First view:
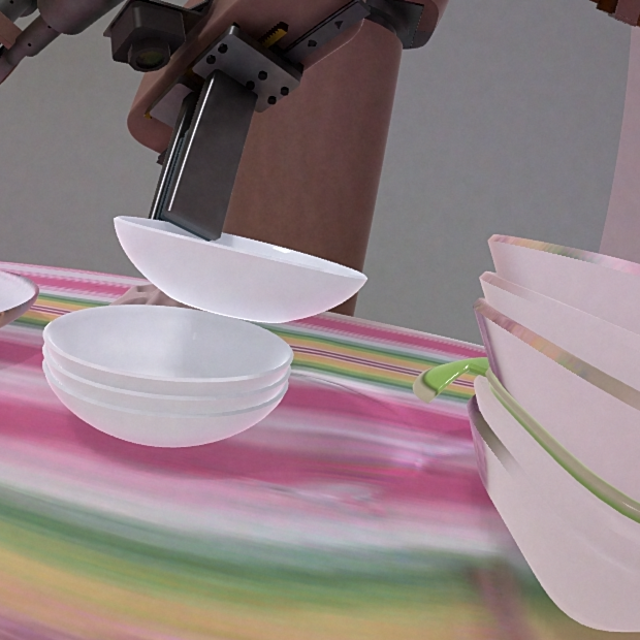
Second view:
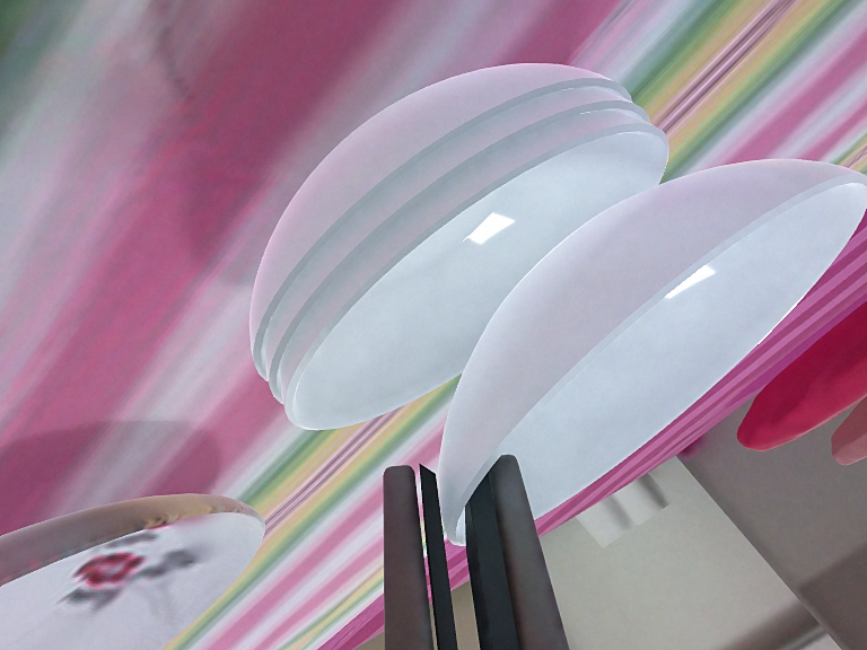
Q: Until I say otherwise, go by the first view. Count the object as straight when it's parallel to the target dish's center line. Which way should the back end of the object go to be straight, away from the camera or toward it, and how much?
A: Toward the camera, 2 degrees.
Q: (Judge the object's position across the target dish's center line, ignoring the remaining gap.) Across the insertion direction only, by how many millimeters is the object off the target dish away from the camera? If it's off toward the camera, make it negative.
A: +1.6 mm
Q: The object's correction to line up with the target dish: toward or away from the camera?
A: Toward
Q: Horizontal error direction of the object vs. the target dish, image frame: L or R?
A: R
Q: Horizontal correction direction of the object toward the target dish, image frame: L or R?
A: L
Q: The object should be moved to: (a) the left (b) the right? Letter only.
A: a
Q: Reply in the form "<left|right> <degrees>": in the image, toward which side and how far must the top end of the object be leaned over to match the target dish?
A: left 5
